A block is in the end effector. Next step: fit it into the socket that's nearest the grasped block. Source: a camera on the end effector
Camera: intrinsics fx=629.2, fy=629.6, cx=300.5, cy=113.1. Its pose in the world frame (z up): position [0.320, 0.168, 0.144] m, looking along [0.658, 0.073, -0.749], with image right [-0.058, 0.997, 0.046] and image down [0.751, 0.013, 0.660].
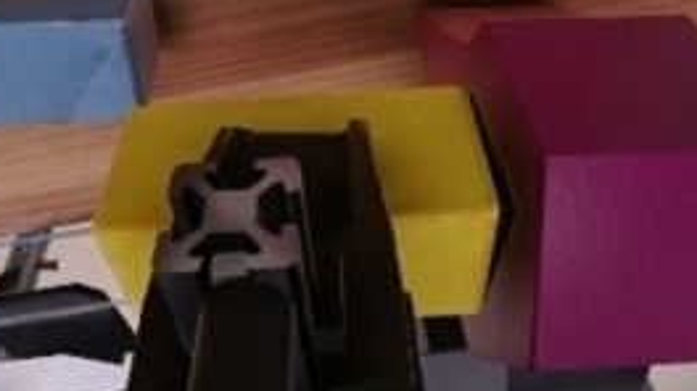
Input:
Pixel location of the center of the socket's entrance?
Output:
[475, 198]

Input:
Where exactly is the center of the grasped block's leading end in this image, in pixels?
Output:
[475, 198]

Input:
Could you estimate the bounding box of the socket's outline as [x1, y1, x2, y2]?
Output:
[445, 86, 516, 312]

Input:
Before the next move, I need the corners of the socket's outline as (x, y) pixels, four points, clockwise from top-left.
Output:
[469, 86], [516, 210], [480, 312], [445, 190]

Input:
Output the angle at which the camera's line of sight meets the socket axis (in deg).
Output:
73 deg

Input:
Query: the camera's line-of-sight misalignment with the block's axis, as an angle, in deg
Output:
79 deg

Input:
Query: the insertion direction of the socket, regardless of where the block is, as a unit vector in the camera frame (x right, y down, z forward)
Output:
[1.00, -0.03, 0.03]

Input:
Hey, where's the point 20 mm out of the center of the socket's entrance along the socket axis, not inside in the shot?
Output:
[371, 202]

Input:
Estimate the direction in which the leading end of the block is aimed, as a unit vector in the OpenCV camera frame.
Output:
[1.00, -0.06, -0.08]

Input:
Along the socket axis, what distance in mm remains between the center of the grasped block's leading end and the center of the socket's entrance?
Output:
3.7 mm

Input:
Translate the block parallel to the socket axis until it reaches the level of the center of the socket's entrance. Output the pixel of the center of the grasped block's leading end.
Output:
[496, 197]

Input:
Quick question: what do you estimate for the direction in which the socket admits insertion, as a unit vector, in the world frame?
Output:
[-0.06, 1.00, 0.00]

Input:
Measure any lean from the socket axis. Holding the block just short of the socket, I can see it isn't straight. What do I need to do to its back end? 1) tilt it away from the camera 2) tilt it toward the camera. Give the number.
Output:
2

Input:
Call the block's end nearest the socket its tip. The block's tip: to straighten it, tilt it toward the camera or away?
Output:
Away, by 6°.

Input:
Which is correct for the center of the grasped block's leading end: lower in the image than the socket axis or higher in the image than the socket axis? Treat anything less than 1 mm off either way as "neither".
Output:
neither

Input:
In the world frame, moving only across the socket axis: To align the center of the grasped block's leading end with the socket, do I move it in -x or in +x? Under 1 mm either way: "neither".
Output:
+x

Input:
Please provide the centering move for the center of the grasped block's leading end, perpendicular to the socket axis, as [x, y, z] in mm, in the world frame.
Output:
[9.5, 0.6, -7.9]

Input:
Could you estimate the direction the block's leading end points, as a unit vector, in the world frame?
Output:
[-0.16, 0.99, 0.06]

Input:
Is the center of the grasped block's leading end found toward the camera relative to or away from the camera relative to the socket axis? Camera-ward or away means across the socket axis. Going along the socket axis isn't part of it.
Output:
Toward

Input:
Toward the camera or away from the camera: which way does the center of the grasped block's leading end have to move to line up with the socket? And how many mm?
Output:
Away, 12.4 mm
